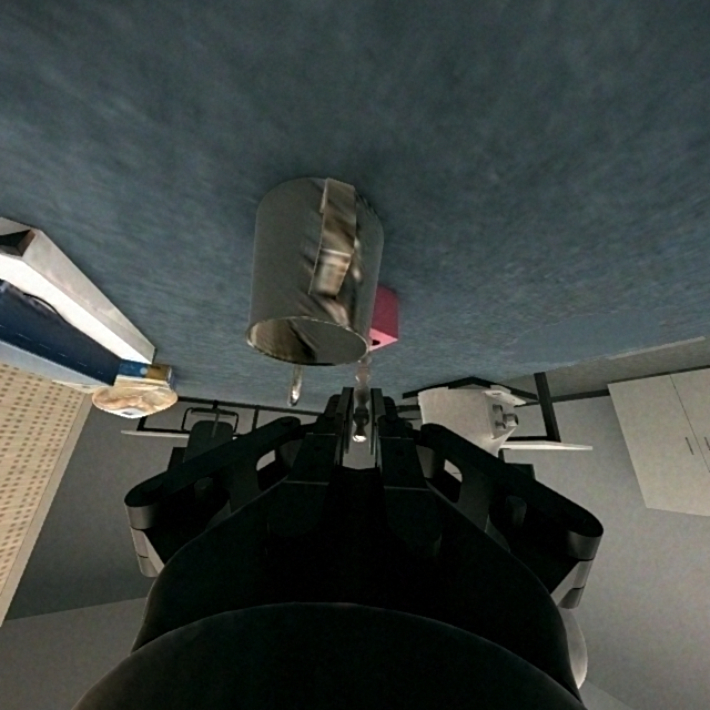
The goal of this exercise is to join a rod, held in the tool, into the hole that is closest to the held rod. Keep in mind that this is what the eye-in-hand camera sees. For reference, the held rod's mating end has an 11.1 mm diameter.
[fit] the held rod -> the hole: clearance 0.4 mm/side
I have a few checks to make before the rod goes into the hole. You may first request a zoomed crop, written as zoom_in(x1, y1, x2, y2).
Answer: zoom_in(320, 310, 440, 430)
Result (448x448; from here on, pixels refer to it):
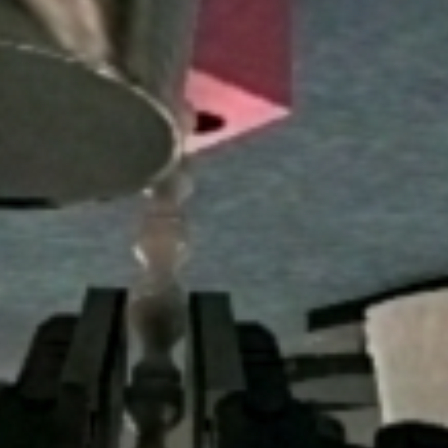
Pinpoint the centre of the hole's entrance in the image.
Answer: (197, 123)
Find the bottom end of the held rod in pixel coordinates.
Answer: (170, 110)
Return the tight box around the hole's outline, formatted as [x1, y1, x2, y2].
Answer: [170, 112, 224, 133]
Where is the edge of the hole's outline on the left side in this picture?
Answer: (170, 122)
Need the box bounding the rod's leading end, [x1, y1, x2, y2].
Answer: [145, 92, 196, 127]
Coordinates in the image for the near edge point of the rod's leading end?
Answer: (171, 92)
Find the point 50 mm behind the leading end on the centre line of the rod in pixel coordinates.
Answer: (158, 317)
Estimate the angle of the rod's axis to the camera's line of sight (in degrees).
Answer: 47°
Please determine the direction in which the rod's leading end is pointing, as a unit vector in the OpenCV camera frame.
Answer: [0.07, -0.77, 0.64]
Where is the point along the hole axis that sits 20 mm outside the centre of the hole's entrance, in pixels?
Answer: (195, 209)
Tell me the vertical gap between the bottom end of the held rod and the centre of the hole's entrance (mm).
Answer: 2.0 mm
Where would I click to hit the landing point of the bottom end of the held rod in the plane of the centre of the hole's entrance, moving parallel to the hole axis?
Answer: (171, 101)
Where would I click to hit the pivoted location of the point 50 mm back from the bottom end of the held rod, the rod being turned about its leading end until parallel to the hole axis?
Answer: (163, 348)
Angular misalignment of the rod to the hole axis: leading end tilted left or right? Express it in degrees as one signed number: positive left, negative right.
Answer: -1
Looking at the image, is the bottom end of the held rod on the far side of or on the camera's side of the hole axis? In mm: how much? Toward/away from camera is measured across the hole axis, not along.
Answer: Hard to tell from this view: probably between 20.0 mm to the camera's side and 10.0 mm to the camera's side. A closer look or another angle would help.
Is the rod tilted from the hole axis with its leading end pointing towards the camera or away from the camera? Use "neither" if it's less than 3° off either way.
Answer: Away
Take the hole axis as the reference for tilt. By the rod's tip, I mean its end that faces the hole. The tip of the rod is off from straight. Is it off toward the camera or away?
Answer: away
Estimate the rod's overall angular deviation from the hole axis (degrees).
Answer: 19°
